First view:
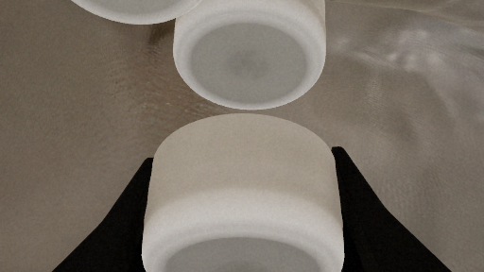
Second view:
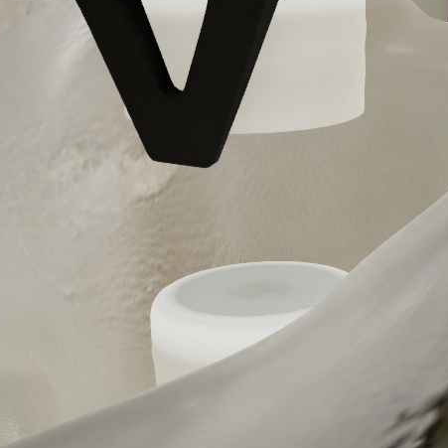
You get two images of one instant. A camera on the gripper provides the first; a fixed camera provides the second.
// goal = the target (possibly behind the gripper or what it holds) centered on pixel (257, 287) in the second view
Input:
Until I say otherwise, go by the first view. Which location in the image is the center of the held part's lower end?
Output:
(244, 174)
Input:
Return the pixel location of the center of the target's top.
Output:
(249, 67)
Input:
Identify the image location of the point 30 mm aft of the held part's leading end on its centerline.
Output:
(242, 268)
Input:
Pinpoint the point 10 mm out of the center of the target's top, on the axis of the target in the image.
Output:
(248, 90)
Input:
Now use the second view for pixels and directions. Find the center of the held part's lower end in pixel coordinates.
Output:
(244, 109)
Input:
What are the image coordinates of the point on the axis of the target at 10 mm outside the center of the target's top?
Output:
(254, 247)
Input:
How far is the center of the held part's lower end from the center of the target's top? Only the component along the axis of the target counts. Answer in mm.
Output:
42.3 mm
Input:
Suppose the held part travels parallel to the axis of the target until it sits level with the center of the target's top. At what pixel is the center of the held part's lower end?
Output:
(257, 287)
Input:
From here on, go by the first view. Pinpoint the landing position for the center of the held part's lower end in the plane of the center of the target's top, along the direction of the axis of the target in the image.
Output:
(248, 67)
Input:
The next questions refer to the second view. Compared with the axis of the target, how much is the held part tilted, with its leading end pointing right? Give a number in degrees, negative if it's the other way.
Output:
-3
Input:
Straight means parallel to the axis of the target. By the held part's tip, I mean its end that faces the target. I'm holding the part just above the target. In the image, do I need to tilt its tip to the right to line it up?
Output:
Yes
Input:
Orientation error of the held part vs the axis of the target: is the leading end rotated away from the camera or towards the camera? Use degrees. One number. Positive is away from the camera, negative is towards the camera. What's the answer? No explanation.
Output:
+3
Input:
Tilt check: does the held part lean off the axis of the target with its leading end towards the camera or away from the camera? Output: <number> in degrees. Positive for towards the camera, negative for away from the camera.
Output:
-3
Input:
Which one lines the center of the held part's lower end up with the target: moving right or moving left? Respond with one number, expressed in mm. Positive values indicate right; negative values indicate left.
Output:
0.0
